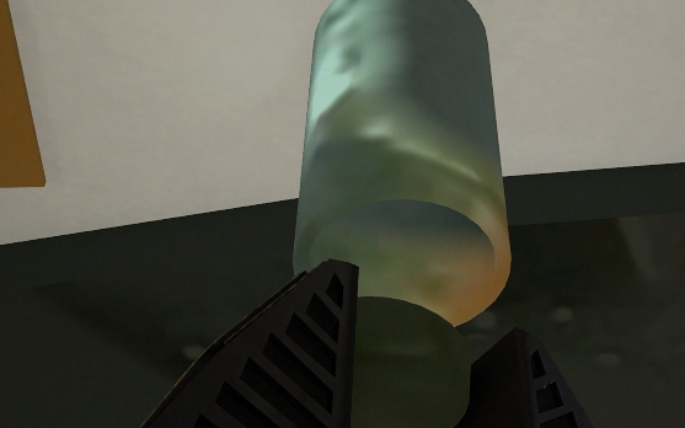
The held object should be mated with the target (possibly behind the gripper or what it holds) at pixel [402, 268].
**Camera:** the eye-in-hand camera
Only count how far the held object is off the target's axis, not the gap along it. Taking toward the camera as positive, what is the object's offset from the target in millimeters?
16.0 mm
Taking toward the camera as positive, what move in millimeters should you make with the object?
-16.0 mm
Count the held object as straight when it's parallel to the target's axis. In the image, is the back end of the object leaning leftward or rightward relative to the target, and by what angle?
Leftward, 5°
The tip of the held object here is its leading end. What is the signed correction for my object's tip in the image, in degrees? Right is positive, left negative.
-5°
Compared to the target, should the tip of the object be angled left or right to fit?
Left.
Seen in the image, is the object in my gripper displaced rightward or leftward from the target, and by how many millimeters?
Leftward, 3.5 mm
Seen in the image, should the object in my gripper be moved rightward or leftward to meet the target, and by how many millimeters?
Rightward, 3.5 mm
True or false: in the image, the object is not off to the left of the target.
False
